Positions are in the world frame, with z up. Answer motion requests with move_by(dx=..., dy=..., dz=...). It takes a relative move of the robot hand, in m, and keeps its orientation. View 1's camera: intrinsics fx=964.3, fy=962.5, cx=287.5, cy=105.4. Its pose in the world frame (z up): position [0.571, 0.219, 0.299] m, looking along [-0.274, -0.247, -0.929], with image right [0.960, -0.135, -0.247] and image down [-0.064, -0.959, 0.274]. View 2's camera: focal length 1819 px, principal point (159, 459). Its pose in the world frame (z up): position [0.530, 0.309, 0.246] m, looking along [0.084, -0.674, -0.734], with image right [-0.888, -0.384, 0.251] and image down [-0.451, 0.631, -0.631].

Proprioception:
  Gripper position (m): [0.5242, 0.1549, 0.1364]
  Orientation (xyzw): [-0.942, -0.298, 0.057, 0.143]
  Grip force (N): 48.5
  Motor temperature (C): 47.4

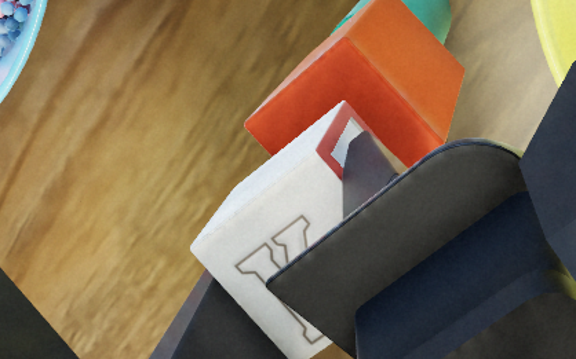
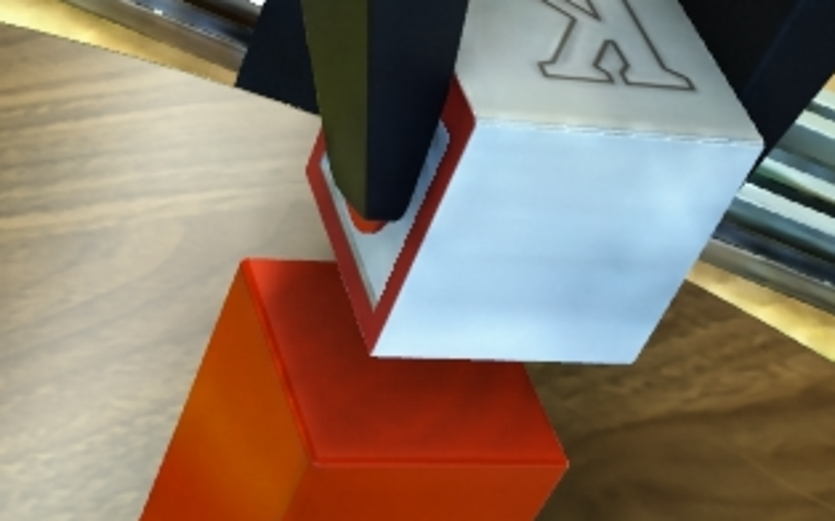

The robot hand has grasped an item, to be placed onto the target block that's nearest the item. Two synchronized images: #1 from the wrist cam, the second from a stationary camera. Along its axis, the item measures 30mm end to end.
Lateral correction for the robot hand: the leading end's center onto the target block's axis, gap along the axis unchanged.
move_by(dx=0.0013, dy=0.0110, dz=0.0000)
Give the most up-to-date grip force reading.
48.5 N
